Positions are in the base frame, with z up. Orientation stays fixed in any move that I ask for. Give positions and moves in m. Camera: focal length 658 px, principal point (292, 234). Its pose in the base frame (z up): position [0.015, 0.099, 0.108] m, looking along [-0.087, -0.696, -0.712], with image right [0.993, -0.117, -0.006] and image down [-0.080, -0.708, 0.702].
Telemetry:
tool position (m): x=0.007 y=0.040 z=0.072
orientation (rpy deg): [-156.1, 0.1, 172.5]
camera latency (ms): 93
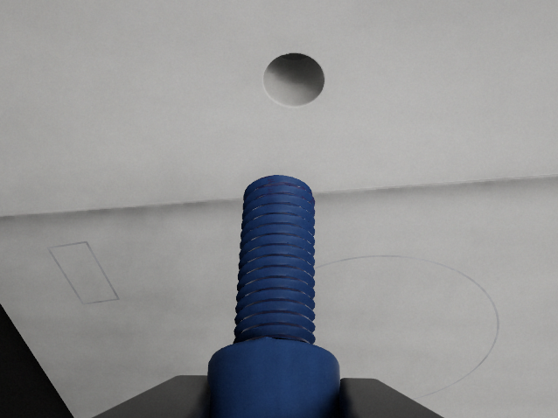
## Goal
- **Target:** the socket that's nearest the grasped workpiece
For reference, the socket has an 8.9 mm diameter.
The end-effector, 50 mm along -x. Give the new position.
x=-0.043 y=0.040 z=0.072

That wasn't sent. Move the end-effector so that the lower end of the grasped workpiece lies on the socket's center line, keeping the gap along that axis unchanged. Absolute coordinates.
x=0.008 y=0.037 z=0.072
